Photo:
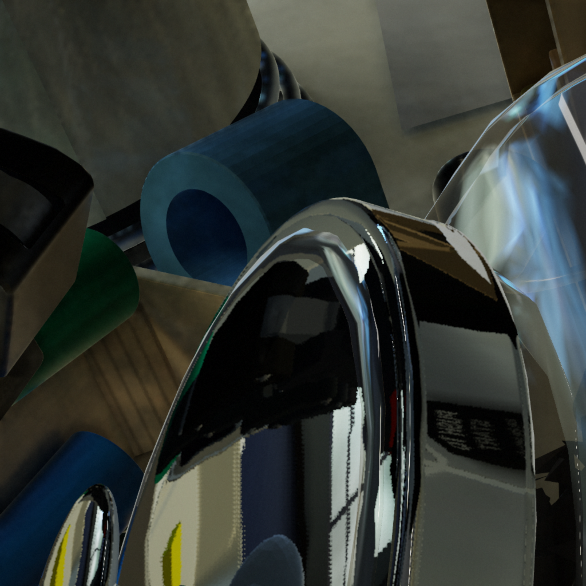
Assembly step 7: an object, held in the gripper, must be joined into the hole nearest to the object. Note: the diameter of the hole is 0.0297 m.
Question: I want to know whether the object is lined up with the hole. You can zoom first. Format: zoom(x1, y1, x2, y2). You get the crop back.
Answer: zoom(0, 60, 340, 400)
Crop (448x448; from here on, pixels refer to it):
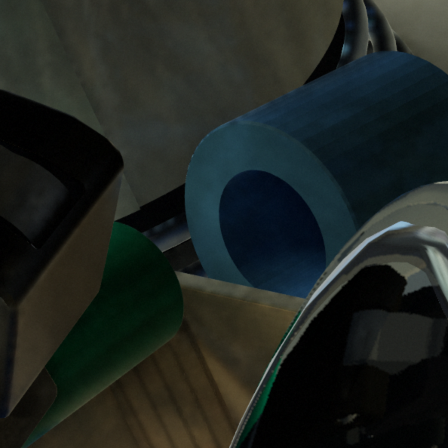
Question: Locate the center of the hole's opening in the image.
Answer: [271, 237]
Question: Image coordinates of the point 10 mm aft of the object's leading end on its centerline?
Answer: [98, 305]
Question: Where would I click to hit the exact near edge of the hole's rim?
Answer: [313, 214]
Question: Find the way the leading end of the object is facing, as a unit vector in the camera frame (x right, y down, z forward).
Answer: [0.56, -0.46, 0.70]
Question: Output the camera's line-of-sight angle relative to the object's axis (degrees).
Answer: 51 degrees
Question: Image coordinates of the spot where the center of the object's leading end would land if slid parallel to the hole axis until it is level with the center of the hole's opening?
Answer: [254, 216]
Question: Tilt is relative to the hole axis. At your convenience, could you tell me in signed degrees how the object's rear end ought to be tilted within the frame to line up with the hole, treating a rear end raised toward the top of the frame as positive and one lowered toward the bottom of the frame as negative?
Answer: +6°
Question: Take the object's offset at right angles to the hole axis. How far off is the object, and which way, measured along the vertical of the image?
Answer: 5.5 mm toward the top
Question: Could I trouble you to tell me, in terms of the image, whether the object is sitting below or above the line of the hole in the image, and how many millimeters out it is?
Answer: Above, 5.5 mm
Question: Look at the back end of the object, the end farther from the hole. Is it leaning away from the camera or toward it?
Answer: Toward it
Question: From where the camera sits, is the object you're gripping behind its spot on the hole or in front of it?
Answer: Behind
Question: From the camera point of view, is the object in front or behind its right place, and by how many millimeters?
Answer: Behind, 1.6 mm
